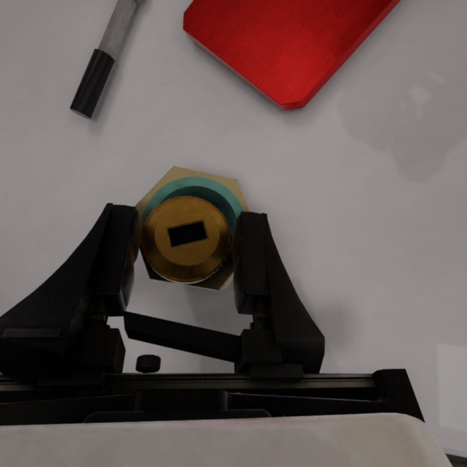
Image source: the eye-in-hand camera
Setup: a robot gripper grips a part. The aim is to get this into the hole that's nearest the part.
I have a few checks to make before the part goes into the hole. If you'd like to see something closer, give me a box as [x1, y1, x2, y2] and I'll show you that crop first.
[80, 150, 270, 340]
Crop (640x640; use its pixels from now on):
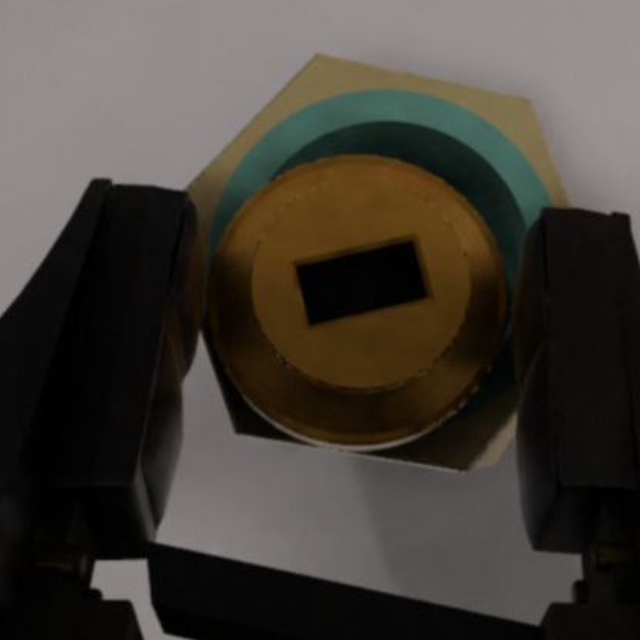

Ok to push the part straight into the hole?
Not yet. Tilt the part's rear end 4 degrees down in the image, pivoting on its leading end. Move the part 4.6 mm right and 8.6 mm up in the image. Then push it straight in.
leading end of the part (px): (360, 308)
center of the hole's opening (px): (391, 257)
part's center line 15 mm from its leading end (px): (361, 284)
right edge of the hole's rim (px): (530, 261)
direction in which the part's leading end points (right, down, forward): [-0.16, 0.25, 0.96]
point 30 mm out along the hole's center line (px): (402, 211)

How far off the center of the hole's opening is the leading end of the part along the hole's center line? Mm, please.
Can't tell exactly when looking along the axis: about 0 to 9 mm. A look from the side would help.
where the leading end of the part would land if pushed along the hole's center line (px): (359, 310)
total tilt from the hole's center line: 4 degrees
